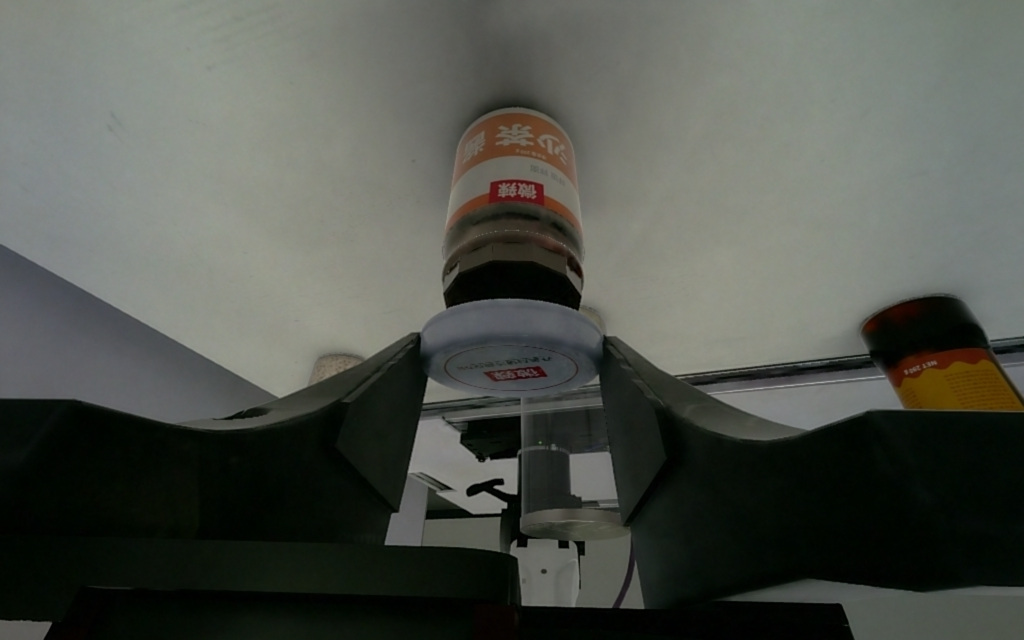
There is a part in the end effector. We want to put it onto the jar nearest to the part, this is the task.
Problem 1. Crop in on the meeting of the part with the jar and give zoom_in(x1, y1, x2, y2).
zoom_in(320, 180, 640, 500)
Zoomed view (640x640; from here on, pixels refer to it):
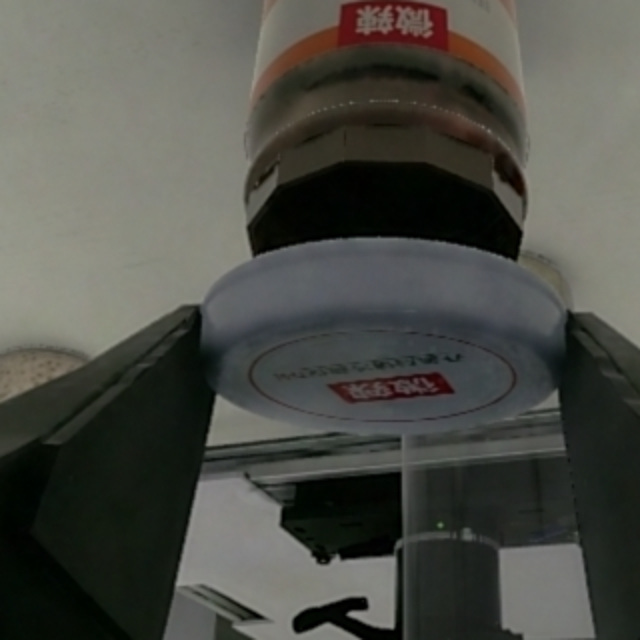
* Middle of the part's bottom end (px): [383, 323]
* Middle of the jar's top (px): [384, 252]
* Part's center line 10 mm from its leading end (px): [382, 377]
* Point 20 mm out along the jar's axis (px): [382, 338]
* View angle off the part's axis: 67 degrees
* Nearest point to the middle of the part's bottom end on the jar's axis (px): [381, 356]
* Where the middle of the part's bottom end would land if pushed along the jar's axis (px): [386, 216]

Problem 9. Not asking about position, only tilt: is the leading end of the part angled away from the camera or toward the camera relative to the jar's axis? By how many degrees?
8 degrees toward

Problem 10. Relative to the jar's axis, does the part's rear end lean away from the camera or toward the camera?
Away

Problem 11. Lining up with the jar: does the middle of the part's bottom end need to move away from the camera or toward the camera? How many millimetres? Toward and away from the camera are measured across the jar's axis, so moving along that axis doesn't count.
12 mm away

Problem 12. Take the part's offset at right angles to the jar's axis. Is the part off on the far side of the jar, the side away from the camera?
No

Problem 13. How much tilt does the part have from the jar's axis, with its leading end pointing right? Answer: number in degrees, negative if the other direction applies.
-1

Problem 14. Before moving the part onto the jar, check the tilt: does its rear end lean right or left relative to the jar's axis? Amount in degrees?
1 degree right
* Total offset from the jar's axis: 12 mm
